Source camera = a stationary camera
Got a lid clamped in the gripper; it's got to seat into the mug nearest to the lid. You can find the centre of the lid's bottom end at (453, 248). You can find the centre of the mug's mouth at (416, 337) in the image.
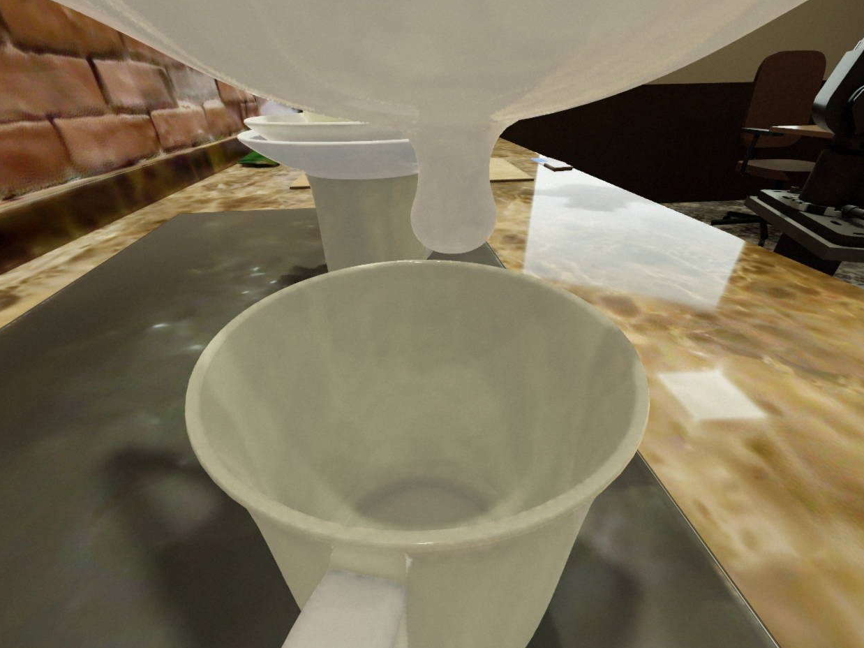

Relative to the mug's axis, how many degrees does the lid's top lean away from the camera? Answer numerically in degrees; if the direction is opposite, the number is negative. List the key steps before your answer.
If it were straight, the lid would be seen about 70° from end-on
It's seen about 69° from end-on
Its top leans 70 - 69 = 1° nearer to the camera, so its leading end points further from the camera
So: -1
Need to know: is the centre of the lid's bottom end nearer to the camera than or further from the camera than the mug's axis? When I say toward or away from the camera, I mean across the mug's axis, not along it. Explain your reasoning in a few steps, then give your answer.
Leading end at (453, 248), mug at (416, 337)
Gap along the axis ≈ 19.8 mm
Pushed straight in, it lands at (450, 340)
Its miss has a component of 3.0 px nearer to the camera
Scale that way ≈ 2.63 px/mm
Offset = 3.0 / 2.63 = 1.1 mm
So: nearer
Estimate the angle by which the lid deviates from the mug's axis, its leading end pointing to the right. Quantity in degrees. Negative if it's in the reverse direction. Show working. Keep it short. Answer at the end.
Leading end at (453, 248)
30 mm back along its center line: (454, 38)
If it were straight, that would be at (458, 38)
The difference has a component of 4.4 px to the left
At about 7.31 px/mm, that's 4.4 / 7.31 = 0.6 mm
Its top leans asin(0.6 / 30) = 1° that way, so its leading end points to the right
So: 1
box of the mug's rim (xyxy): [198, 262, 636, 528]
